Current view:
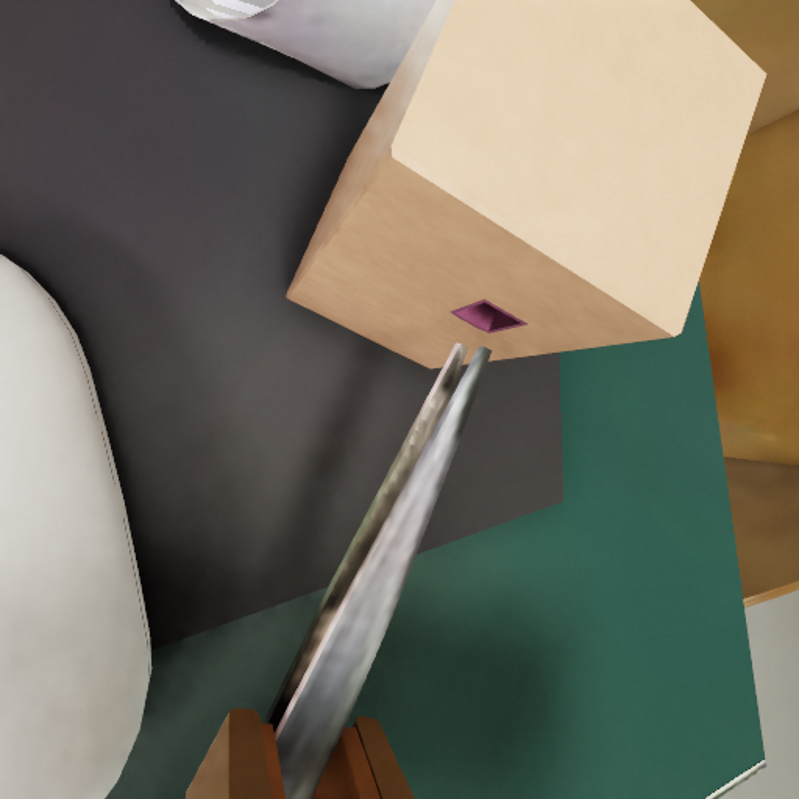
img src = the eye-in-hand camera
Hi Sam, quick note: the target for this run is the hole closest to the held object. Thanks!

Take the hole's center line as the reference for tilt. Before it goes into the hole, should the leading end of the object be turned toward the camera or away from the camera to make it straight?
away
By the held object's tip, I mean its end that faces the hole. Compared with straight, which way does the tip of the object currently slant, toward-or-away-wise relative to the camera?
Toward the camera
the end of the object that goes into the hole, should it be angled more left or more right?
left
